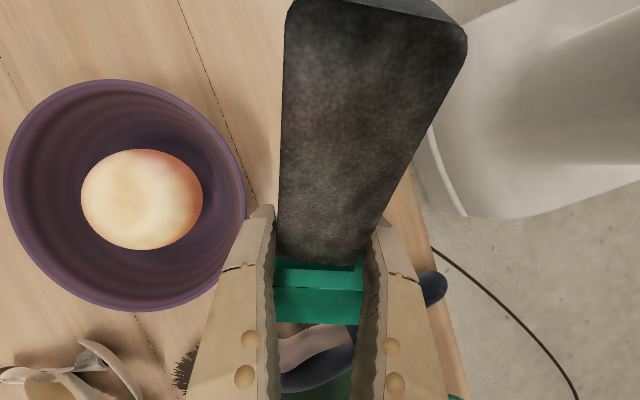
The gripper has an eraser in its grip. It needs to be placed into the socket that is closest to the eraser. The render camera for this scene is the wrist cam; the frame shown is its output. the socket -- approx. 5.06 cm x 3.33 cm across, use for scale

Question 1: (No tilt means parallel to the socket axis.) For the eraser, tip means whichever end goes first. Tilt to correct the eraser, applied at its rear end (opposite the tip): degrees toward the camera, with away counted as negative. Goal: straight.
-10°
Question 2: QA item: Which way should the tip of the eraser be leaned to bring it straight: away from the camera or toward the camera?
The tip should be leaned 10° toward the camera.
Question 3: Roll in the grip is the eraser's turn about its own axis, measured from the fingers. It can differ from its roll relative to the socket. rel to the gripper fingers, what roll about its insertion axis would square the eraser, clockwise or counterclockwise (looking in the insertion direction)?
counterclockwise
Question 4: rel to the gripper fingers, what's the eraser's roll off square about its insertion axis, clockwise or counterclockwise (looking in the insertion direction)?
clockwise
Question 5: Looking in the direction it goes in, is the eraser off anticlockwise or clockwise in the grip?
clockwise
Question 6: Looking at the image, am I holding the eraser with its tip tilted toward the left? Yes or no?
Yes
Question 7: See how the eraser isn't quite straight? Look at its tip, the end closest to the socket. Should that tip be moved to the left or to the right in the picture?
Right
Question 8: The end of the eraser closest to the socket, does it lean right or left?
It leans left.
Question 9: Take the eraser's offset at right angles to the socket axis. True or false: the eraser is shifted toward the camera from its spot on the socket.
False
